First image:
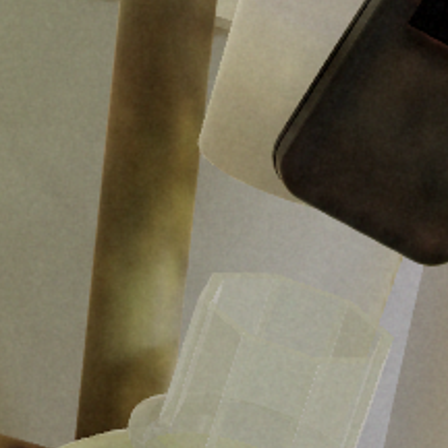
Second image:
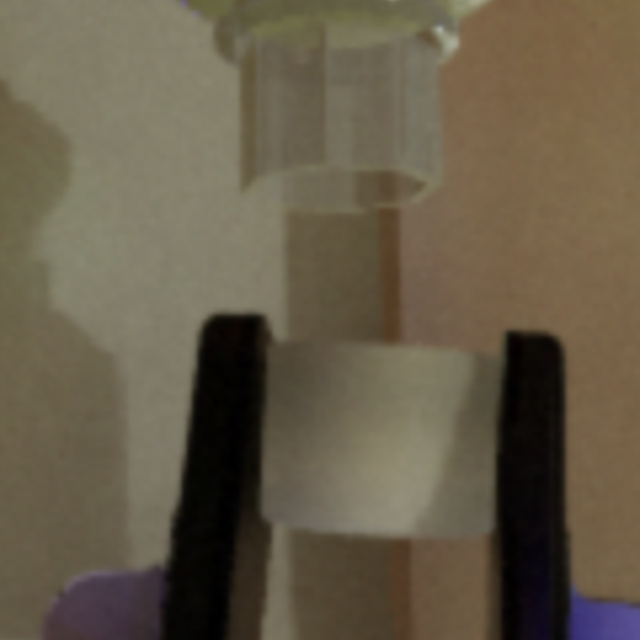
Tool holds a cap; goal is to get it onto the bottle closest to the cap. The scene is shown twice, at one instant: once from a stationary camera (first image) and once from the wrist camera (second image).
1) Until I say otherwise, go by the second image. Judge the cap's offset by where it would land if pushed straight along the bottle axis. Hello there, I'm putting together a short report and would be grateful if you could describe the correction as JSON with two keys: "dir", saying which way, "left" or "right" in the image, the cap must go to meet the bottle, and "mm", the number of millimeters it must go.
{"dir": "left", "mm": 4.6}
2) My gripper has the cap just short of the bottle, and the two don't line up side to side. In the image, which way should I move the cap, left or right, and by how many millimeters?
Left, 4.6 mm
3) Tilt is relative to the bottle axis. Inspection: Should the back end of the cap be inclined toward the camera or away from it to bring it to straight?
The back end should be inclined 2° toward the camera.
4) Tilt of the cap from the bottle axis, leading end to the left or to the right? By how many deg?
5 degrees right
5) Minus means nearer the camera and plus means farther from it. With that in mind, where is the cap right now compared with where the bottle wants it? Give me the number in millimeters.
+3.1 mm
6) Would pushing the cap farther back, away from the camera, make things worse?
Yes
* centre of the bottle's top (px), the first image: (296, 317)
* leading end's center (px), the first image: (324, 177)
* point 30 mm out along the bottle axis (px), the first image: (379, 71)
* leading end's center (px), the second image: (387, 353)
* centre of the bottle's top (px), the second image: (341, 189)
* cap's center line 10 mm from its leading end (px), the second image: (381, 443)
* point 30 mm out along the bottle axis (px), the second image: (348, 458)
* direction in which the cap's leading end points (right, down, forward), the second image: [0.06, -0.99, 0.14]
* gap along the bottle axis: 18.4 mm
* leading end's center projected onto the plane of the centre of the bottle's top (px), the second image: (382, 195)
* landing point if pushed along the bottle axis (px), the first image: (274, 328)
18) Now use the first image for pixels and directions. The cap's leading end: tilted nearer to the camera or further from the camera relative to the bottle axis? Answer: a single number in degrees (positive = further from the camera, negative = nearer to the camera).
-5
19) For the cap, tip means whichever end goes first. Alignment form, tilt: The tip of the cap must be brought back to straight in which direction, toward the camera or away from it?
The tip must be brought back 5° away from the camera.
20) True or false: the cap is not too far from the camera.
True
